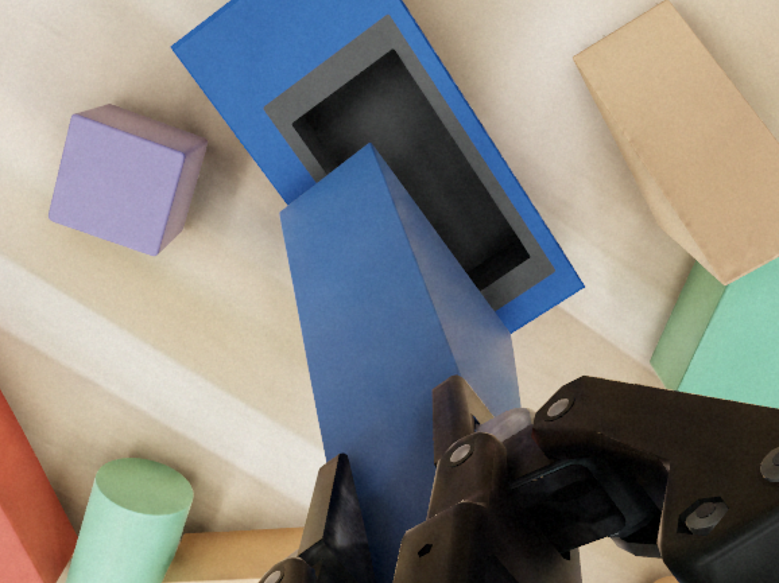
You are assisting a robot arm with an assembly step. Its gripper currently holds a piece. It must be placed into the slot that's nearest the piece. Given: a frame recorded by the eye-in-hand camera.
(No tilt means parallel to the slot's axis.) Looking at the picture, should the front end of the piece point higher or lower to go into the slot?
higher
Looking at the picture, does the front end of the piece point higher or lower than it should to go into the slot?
lower
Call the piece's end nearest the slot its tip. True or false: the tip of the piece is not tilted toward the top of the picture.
True
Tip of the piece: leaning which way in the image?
Right
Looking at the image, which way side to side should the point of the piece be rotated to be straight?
Left
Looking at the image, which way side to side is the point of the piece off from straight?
Right
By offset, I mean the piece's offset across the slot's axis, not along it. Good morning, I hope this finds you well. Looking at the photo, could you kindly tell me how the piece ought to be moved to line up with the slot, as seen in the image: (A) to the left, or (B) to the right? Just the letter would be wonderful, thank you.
B
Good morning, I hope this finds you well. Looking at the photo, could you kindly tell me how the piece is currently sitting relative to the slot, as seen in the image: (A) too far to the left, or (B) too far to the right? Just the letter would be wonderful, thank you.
A
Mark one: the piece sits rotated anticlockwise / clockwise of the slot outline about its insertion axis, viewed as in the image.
anticlockwise
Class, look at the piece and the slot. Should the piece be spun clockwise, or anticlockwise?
clockwise
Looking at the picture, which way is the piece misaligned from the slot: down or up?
Down
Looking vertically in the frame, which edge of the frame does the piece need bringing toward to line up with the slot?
The top edge
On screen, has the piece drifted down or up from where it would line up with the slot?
Down
